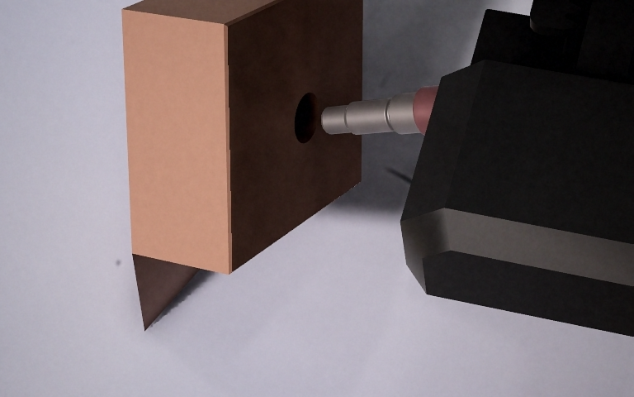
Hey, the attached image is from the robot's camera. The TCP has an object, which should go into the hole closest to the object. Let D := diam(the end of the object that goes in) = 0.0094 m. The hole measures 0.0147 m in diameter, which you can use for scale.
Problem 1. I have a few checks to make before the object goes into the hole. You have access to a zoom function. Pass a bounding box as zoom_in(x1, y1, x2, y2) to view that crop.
zoom_in(230, 20, 440, 230)
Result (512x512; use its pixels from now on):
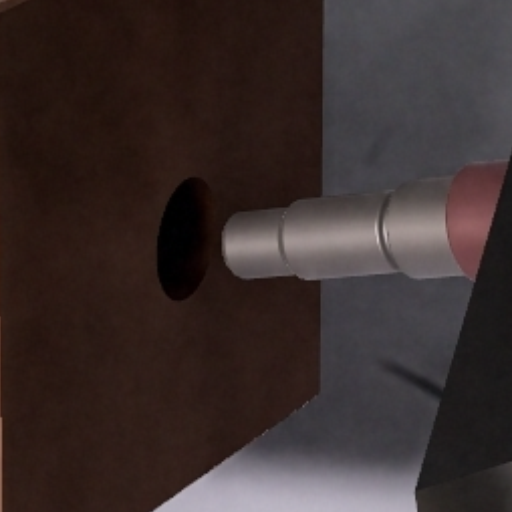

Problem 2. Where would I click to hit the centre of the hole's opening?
(186, 239)

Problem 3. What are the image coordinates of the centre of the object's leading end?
(237, 245)

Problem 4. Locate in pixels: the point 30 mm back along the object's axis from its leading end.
(453, 225)

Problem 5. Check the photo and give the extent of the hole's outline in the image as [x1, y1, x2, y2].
[156, 176, 216, 301]

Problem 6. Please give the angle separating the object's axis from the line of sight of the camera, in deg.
54.6°

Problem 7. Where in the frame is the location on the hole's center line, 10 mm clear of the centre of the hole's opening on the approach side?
(262, 251)

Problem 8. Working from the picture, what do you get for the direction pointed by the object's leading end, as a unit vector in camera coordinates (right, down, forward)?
[-0.81, 0.05, 0.59]

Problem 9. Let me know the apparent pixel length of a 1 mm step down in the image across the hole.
8.6

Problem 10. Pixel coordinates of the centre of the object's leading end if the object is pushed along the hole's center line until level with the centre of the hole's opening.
(196, 239)

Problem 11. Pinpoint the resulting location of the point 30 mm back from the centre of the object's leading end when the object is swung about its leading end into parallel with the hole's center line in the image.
(471, 285)

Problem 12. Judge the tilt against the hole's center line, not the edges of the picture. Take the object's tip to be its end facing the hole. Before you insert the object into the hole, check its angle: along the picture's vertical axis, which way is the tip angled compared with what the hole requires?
Down

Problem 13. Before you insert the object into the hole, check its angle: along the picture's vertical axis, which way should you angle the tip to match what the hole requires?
Up

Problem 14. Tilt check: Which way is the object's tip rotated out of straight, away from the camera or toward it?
The tip is rotated 10.4° away from the camera.

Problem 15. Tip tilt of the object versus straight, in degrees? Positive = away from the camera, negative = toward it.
+10.4°

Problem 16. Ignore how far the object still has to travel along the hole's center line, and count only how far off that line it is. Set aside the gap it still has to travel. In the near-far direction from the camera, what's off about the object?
It's too far from the camera.
